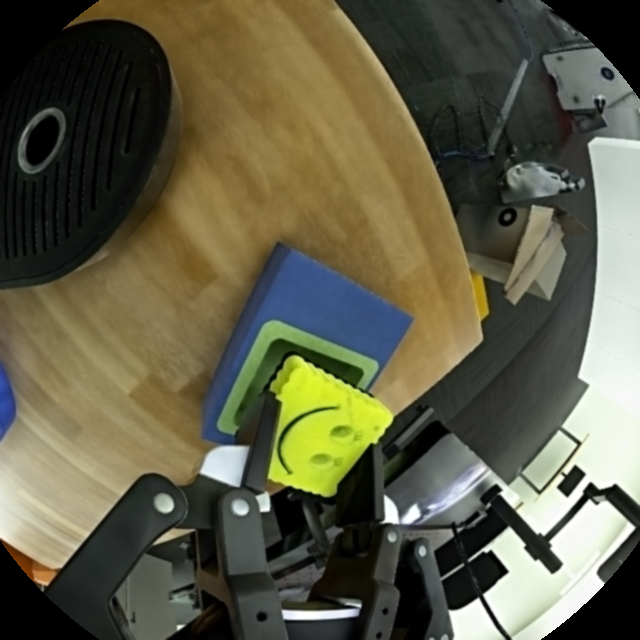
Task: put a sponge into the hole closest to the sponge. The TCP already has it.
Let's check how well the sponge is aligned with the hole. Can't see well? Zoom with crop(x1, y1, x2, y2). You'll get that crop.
crop(190, 280, 450, 540)
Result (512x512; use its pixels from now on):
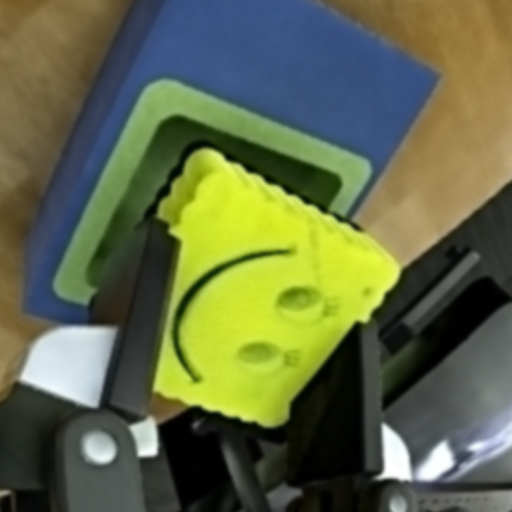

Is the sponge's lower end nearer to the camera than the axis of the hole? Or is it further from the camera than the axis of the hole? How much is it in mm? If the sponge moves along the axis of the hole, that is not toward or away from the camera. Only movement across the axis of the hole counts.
further, 5.0 mm

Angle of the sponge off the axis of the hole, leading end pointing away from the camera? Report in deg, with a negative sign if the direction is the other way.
+13

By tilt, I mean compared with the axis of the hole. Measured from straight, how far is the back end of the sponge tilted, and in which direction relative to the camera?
13°, toward the camera

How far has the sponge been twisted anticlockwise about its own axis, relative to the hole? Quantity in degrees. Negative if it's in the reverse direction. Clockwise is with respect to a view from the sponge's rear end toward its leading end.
-7

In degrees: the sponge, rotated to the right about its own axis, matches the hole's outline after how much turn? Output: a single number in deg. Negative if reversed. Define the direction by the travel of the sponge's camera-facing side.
-7
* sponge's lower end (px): [228, 272]
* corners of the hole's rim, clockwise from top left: [166, 109], [348, 177], [251, 320], [78, 284]
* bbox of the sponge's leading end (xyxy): [82, 131, 366, 377]
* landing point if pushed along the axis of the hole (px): [218, 248]
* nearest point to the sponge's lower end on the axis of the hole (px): [225, 257]
